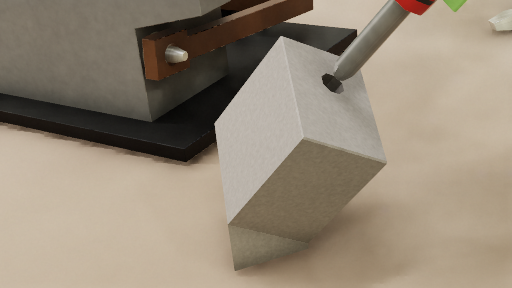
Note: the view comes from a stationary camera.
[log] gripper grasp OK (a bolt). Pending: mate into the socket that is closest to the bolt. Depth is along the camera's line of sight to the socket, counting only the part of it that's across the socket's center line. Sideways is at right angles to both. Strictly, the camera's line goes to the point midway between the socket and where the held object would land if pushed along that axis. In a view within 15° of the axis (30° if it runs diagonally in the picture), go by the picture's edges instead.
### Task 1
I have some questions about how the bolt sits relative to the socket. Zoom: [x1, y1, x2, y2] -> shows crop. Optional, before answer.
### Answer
[290, 0, 410, 120]
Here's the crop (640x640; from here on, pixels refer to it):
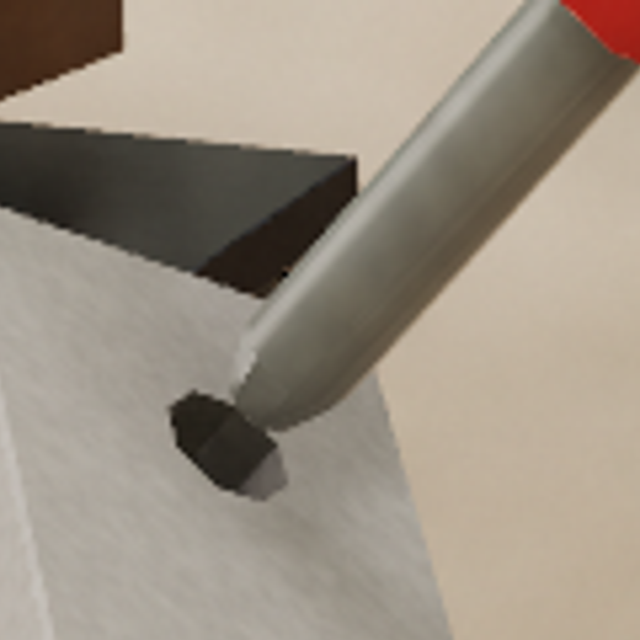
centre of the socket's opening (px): (228, 445)
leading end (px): (258, 405)
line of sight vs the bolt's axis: 56.0°
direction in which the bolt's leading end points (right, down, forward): [-0.49, 0.58, 0.65]
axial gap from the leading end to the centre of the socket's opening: 0.54 cm
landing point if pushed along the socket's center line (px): (214, 457)
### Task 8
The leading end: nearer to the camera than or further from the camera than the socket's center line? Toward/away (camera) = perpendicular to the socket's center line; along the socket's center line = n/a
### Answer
nearer
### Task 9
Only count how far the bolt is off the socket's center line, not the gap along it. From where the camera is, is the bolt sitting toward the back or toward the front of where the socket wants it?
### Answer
front
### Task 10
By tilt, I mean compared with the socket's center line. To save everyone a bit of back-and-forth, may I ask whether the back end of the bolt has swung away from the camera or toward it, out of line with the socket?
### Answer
Toward
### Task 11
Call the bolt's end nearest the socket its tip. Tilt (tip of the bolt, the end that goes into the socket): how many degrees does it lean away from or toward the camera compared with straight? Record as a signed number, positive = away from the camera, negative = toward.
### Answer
2.6°
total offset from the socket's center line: 0.23 cm
